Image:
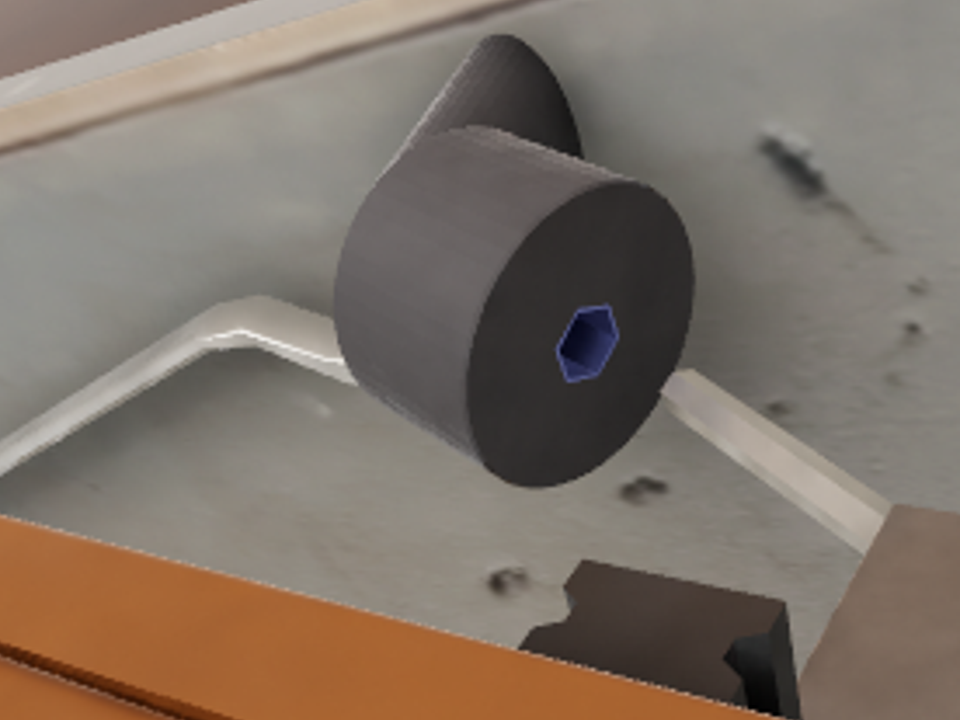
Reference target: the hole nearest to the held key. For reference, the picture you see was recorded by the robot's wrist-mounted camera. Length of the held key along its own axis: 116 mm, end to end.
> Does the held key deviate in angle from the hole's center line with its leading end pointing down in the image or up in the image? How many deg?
5° up
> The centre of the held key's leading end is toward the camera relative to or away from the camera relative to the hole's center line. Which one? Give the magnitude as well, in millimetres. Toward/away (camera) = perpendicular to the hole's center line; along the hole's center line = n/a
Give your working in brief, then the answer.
Leading end at [679, 389], hole at [588, 343]
Gap along the axis ≈ 13.2 mm
Pushed straight in, it lands at [617, 359]
Its miss has a component of 33.6 px away from the camera
Scale that way ≈ 3.93 px/mm
Offset = 33.6 / 3.93 = 8.5 mm
Answer: 8.5 mm away
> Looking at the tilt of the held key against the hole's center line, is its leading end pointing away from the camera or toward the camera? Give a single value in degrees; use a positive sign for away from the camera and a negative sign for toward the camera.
14
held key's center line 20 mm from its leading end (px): [757, 443]
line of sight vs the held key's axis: 42°
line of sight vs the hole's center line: 51°
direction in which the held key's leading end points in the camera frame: [-0.46, -0.48, 0.74]
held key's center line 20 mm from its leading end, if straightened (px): [783, 441]
